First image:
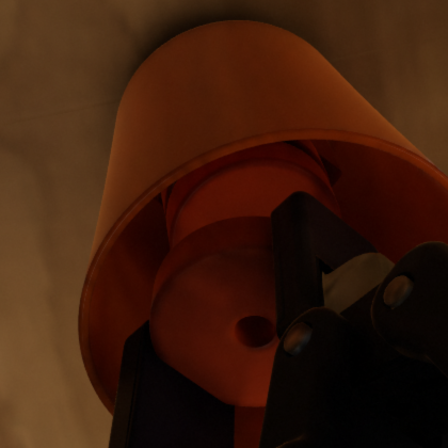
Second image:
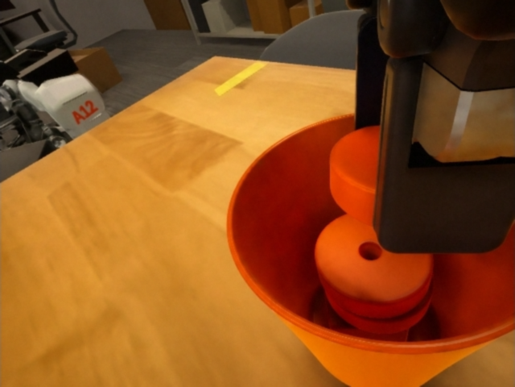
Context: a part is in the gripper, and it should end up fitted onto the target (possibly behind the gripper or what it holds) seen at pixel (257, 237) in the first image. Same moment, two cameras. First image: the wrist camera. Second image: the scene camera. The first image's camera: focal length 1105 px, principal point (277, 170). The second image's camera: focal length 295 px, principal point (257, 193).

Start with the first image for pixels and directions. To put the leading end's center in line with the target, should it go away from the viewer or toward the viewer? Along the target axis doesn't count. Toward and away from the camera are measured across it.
away

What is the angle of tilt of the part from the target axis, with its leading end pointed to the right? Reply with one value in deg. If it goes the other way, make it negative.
+10

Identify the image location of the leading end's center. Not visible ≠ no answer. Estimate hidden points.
(254, 296)

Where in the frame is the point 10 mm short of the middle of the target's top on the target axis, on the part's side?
(265, 263)

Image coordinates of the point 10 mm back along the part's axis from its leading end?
(254, 332)

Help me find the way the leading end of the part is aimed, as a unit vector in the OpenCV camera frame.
[-0.01, -0.52, 0.85]

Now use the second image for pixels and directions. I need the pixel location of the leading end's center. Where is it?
(403, 186)

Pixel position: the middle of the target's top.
(369, 250)

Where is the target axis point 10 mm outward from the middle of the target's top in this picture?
(369, 232)

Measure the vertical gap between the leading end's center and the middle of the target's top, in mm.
30 mm

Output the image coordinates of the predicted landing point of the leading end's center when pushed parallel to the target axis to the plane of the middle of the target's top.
(397, 252)

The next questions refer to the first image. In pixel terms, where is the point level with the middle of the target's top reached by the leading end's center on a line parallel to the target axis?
(232, 213)

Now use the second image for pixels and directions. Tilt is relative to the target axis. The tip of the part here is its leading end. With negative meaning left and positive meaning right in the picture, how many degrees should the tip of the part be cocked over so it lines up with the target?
3°

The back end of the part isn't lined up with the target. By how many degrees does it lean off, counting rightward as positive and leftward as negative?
+3°
